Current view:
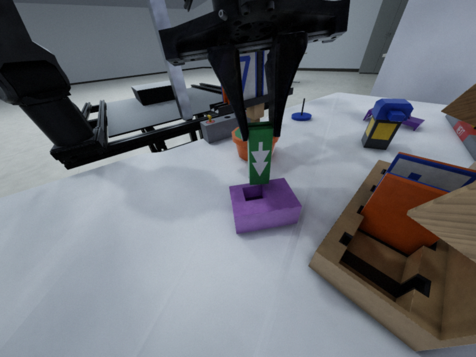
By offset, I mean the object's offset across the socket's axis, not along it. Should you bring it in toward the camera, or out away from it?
In toward the camera
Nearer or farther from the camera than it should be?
farther
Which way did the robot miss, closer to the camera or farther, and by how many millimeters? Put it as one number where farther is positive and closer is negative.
+17 mm
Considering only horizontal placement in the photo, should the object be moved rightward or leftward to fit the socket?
It should be moved leftward.
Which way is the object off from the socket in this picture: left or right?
right
